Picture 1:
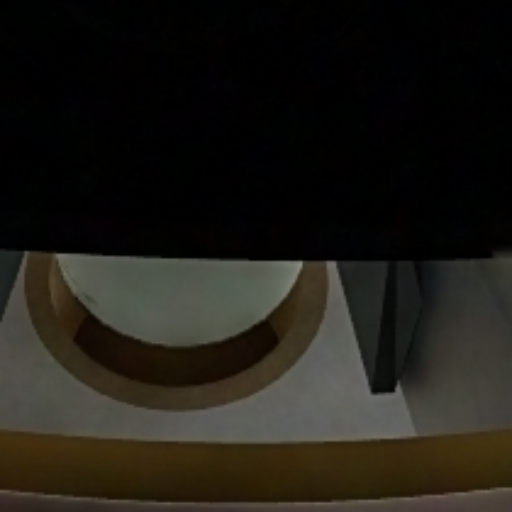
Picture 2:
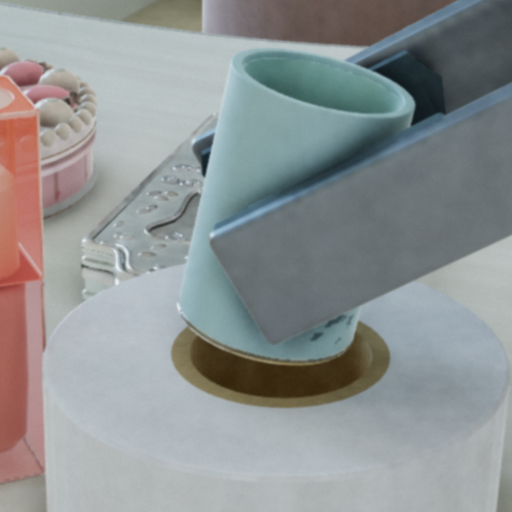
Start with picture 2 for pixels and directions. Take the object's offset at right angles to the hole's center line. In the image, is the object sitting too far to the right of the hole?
No
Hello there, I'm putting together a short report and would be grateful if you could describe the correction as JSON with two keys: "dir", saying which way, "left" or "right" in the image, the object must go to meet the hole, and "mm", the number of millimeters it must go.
{"dir": "right", "mm": 3}
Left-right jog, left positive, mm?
-3 mm
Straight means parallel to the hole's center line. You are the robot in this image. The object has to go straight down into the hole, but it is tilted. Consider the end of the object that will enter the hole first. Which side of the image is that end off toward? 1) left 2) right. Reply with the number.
1
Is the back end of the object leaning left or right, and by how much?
Right, 11°
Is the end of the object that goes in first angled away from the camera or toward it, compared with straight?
toward
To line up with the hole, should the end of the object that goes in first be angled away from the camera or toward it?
away
